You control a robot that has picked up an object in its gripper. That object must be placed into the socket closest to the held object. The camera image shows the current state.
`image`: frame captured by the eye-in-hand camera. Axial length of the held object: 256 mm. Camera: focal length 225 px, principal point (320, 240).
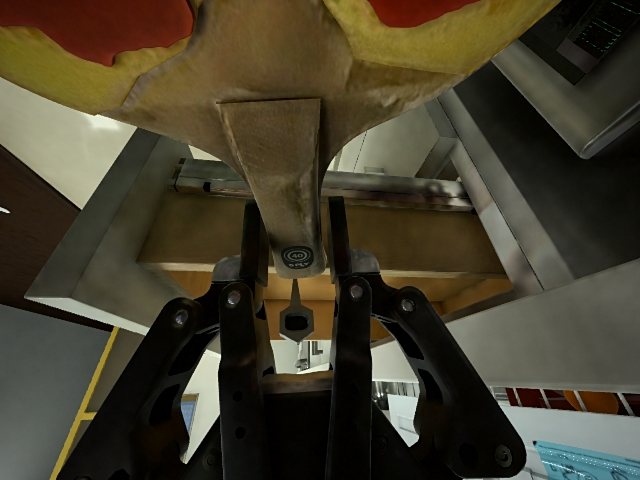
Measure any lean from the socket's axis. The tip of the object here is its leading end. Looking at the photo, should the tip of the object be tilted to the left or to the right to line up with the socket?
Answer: To the left.
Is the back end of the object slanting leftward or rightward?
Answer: It slants leftward.
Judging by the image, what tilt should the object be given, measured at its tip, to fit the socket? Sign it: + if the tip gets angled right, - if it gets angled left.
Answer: -6°
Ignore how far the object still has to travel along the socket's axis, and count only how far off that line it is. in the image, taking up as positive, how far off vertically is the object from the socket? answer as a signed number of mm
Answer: -4.9 mm
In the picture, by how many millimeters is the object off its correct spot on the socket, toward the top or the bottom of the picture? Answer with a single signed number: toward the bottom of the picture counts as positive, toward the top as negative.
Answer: +4.9 mm
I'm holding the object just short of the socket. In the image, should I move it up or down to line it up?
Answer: up
